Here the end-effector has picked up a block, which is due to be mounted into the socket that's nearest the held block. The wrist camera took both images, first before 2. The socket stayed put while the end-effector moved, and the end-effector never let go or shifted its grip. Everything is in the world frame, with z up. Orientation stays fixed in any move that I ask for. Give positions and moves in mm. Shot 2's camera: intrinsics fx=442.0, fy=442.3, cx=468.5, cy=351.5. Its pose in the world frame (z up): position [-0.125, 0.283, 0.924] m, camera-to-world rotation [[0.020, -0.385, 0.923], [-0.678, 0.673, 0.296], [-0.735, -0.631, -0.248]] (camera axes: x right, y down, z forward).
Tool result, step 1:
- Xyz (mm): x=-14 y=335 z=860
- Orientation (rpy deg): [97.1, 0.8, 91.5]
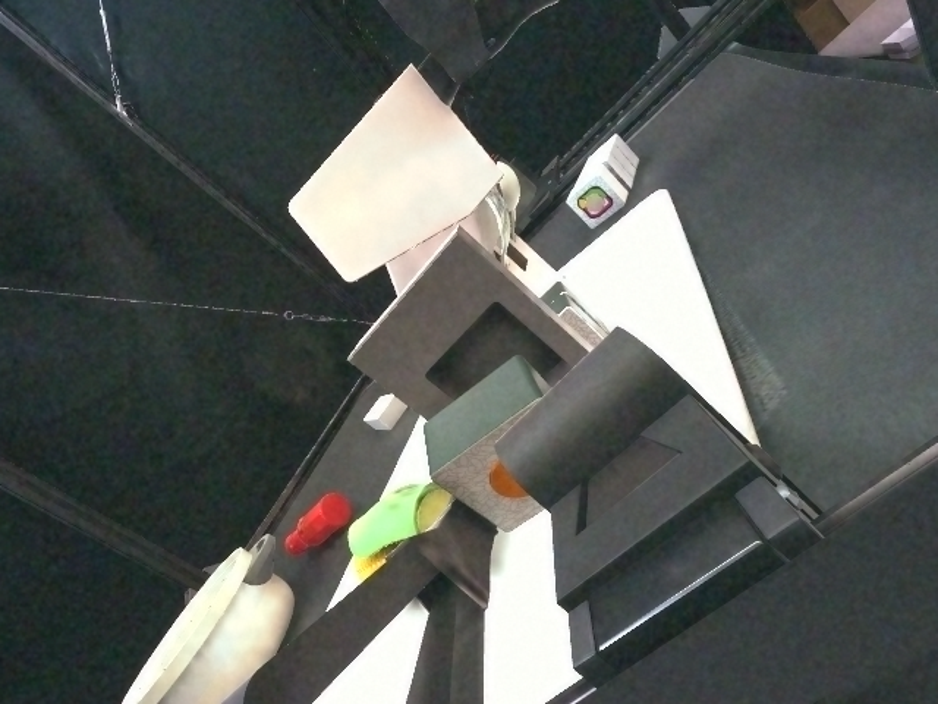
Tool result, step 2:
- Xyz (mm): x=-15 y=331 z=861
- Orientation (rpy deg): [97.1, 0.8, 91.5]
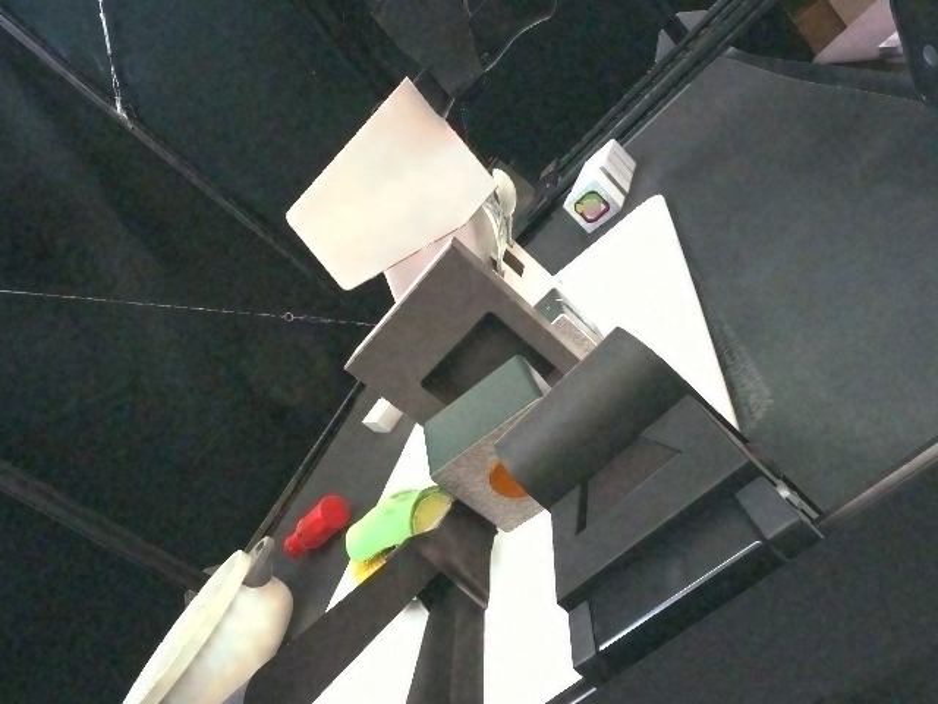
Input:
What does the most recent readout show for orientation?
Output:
[97.1, 0.8, 91.5]
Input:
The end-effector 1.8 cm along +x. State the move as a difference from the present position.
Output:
x=18 y=0 z=0
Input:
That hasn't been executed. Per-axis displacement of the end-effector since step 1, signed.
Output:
x=-1 y=-4 z=1
